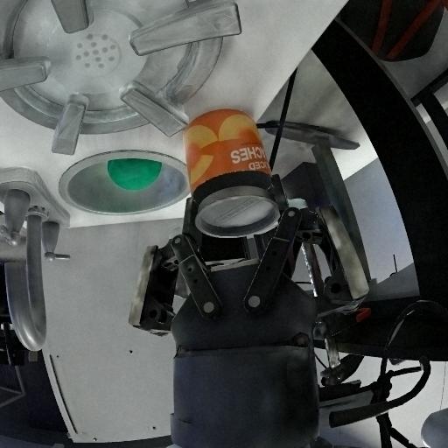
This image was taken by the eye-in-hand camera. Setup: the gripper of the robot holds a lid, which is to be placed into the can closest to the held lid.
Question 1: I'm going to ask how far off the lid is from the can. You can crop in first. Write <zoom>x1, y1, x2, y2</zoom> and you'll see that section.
<zoom>140, 120, 300, 280</zoom>
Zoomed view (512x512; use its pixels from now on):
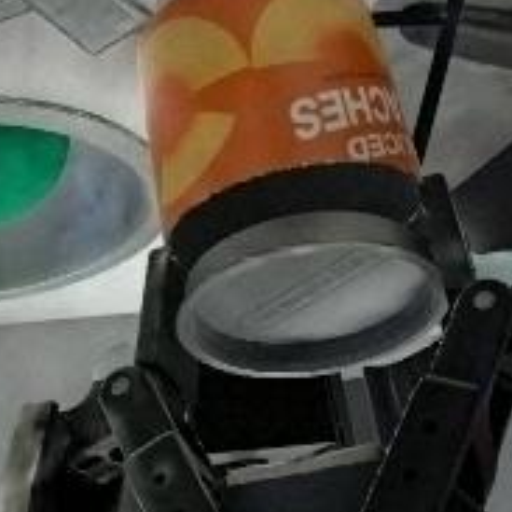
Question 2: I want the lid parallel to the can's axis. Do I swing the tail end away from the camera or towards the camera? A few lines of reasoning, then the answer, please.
If it were straight, the lid would be seen about 73° from end-on
It's seen about 60° from end-on
Its tail end leans 73 - 60 = 13° towards the camera, so its leading end points away from the camera
Answer: Away
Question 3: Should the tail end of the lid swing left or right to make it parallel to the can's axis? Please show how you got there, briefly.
Leading end at [309, 286]
10 mm back along its center line: [315, 322]
If it were straight, that would be at [318, 325]
The difference has a component of 2.2 px left
At about 4.22 px/mm, that's 2.2 / 4.22 = 0.5 mm
Its tail end leans asin(0.5 / 10) = 3° that way, so its leading end points right
Answer: Right
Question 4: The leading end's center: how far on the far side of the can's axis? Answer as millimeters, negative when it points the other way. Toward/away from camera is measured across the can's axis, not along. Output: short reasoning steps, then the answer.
Leading end at [309, 286], can at [297, 225]
Gap along the axis ≈ 13.8 mm
Pushed straight in, it lands at [298, 234]
Its miss has a component of 9.1 px away from the camera
Scale that way ≈ 1.5 px/mm
Offset = 9.1 / 1.5 = 6.1 mm
Answer: 6.1
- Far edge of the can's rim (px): [306, 265]
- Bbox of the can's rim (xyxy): [169, 162, 421, 272]
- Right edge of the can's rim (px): [423, 198]
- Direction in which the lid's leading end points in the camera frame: [-0.11, -0.89, 0.45]
